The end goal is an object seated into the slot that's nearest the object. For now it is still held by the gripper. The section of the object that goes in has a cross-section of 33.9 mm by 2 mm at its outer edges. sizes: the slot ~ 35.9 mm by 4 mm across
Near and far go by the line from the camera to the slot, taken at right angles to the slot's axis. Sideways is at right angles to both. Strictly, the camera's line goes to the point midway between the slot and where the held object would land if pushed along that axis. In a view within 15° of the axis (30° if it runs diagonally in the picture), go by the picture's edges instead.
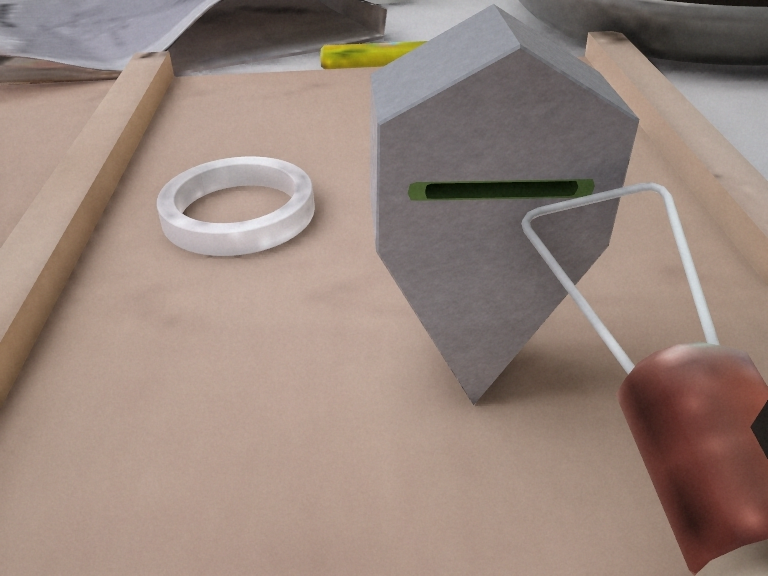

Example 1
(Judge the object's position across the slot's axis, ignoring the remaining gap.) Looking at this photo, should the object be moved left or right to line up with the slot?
It should be moved left.
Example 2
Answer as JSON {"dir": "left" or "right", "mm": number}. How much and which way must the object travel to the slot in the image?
{"dir": "left", "mm": 17}
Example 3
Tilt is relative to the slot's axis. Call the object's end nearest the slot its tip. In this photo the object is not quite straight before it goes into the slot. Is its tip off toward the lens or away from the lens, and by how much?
Toward the lens, 10°
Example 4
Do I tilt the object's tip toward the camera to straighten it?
No.
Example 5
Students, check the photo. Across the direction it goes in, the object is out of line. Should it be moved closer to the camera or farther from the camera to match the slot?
Closer
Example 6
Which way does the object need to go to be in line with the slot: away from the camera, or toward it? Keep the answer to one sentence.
It needs to go toward the camera.
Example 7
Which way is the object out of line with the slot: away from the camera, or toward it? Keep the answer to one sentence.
It is out of line away from the camera.
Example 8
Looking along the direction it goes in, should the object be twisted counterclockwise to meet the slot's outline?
No.
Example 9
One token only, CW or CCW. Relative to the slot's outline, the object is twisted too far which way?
CCW
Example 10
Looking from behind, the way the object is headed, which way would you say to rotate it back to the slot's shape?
Clockwise.
